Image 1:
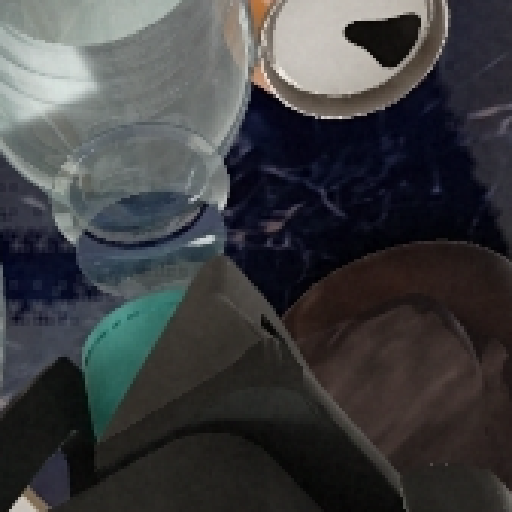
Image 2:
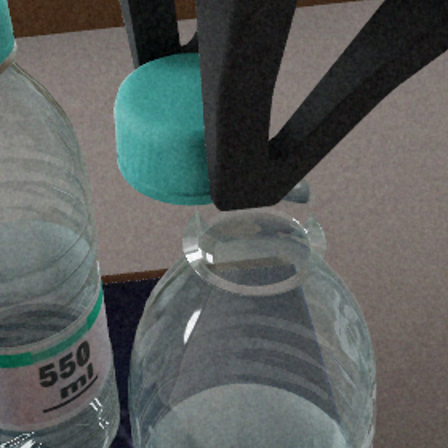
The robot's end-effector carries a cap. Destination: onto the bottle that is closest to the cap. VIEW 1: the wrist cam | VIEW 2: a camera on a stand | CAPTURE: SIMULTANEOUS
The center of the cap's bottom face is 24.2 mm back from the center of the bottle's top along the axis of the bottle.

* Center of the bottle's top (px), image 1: (141, 198)
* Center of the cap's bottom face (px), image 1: (172, 350)
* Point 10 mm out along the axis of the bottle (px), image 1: (149, 238)
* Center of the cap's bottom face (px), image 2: (191, 155)
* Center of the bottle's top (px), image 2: (253, 238)
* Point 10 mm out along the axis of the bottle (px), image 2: (254, 206)
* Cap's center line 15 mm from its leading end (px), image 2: (190, 98)
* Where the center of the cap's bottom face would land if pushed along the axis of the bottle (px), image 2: (194, 237)
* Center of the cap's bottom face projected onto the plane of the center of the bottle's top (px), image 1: (150, 248)

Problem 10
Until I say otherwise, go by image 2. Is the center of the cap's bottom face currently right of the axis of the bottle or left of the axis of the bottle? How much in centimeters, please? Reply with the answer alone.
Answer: Left, 1.32 cm

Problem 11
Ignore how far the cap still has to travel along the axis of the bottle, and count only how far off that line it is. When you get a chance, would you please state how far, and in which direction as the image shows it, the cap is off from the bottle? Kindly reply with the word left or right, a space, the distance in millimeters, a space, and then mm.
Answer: left 13.2 mm

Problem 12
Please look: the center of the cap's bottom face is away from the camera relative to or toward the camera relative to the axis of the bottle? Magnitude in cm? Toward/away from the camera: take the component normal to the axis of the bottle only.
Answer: Away, 0.05 cm
